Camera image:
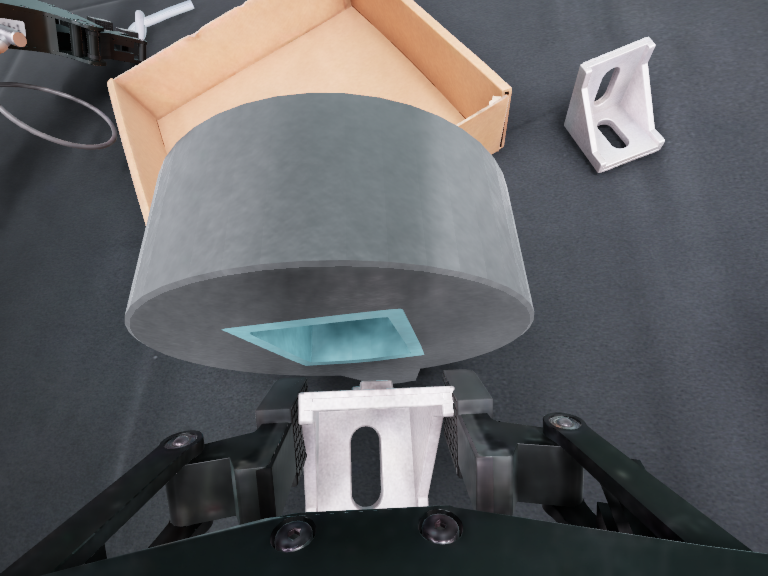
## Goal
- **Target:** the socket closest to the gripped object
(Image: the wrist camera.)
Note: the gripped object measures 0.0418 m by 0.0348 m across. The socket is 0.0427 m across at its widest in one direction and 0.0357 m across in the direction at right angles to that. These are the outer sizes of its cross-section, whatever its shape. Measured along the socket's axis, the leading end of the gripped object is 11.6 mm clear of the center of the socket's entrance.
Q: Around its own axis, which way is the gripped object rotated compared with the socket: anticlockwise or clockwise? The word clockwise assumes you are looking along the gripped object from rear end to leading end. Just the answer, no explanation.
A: Clockwise
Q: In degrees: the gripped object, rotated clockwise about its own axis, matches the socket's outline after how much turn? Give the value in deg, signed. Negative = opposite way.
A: -20
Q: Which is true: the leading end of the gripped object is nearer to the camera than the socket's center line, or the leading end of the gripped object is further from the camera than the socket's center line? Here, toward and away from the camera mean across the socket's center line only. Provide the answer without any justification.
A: Nearer
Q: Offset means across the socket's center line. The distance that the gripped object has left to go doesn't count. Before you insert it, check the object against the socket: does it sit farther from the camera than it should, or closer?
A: Closer
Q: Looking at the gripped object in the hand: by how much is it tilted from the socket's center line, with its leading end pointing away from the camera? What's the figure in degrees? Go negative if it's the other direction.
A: -6
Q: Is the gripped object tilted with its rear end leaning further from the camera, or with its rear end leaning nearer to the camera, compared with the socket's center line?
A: Further
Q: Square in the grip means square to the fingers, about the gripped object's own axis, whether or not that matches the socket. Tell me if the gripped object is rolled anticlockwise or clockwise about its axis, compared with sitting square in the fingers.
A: Clockwise
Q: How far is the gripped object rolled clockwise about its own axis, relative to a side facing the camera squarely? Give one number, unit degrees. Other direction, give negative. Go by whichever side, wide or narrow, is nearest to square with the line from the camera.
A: 6
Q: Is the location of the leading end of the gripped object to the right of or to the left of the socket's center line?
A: Right
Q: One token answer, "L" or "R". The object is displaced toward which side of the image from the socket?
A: R
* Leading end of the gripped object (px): (369,383)
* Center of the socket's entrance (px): (342,345)
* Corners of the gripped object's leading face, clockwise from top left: (351,386), (359,381), (393,379), (375,385)
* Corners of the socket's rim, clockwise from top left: (246,332), (387,316), (413,354), (312,363)
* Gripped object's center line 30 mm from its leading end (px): (372,506)
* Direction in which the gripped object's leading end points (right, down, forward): [-0.05, -0.96, 0.29]
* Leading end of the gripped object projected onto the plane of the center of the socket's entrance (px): (367,342)
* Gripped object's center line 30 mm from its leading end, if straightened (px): (372,509)
